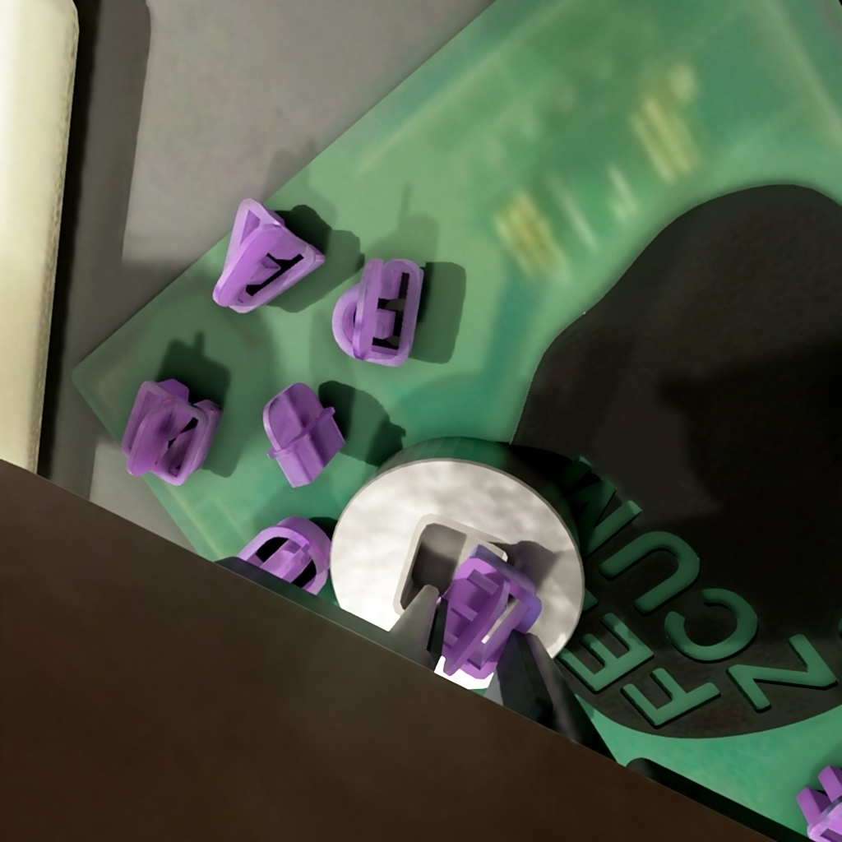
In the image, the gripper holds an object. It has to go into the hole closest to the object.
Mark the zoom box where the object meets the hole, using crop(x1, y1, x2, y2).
crop(340, 390, 680, 730)
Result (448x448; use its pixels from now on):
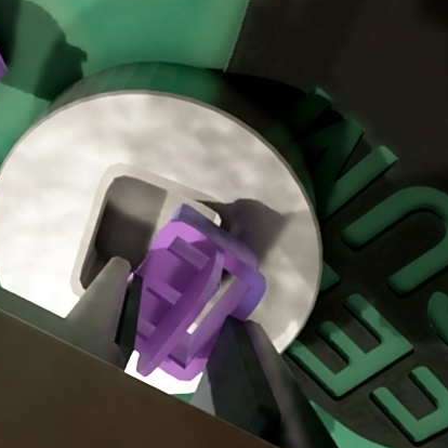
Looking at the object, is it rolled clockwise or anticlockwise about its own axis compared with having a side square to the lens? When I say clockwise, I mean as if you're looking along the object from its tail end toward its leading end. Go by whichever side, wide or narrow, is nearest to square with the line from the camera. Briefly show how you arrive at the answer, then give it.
Across its leading end, its midline runs from (148, 245) to (226, 299)
Square to the camera, that would run from (142, 260) to (233, 284)
So it's rolled about 23° clockwise
Answer: clockwise
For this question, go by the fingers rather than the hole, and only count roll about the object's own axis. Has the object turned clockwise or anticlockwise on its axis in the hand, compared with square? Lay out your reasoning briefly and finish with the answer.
Across its leading end, its midline runs from (148, 245) to (226, 299)
Square in the fingers, that would run from (144, 252) to (230, 292)
So it's rolled about 11° clockwise
Answer: clockwise
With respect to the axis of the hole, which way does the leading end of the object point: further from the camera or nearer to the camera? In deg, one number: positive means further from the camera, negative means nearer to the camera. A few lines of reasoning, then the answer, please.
If it were straight, the object would be seen about 33° from end-on
It's seen about 29° from end-on
Its tail end leans 33 - 29 = 4° nearer to the camera, so its leading end points further from the camera
Answer: 4
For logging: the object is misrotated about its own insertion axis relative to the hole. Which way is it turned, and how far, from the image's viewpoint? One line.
clockwise 14 degrees
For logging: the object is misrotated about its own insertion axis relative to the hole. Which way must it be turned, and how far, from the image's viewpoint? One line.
counterclockwise 14 degrees
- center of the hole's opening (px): (146, 251)
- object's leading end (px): (187, 272)
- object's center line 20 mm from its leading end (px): (175, 330)
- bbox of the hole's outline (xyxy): [71, 169, 227, 331]
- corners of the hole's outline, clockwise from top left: (114, 169), (227, 213), (177, 331), (71, 287)
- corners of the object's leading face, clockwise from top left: (182, 200), (261, 255), (192, 341), (117, 288)
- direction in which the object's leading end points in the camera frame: [0.21, -0.18, 0.96]
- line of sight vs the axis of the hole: 33 deg
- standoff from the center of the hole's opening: 3.5 mm
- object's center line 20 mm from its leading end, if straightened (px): (175, 338)
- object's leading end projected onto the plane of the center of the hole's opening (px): (189, 262)
